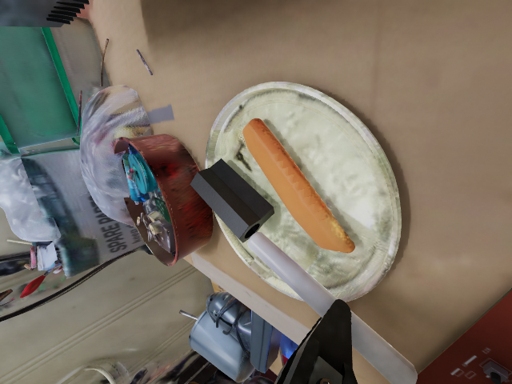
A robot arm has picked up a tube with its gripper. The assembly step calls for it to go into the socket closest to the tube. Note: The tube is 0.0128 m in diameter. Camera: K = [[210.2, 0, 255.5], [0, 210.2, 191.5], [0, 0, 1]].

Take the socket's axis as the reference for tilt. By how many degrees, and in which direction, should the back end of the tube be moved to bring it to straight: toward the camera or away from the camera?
4°, away from the camera

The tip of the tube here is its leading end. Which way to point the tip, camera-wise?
Toward the camera.

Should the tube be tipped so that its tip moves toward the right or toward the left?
Its tip should move toward the right.

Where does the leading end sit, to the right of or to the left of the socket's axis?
left

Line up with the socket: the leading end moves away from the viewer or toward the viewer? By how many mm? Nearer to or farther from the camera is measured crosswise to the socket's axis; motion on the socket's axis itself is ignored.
Hard to tell from this view: probably between 0.0 mm and 10.0 mm away. A closer look or another angle would help.
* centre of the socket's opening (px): (252, 231)
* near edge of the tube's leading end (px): (250, 235)
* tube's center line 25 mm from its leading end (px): (282, 264)
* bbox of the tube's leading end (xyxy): [246, 230, 259, 245]
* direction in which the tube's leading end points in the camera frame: [-0.71, -0.55, 0.44]
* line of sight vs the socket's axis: 73°
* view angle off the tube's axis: 71°
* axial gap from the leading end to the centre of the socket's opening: 5.8 mm
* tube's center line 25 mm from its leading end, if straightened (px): (280, 267)
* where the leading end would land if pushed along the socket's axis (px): (247, 231)
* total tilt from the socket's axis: 6°
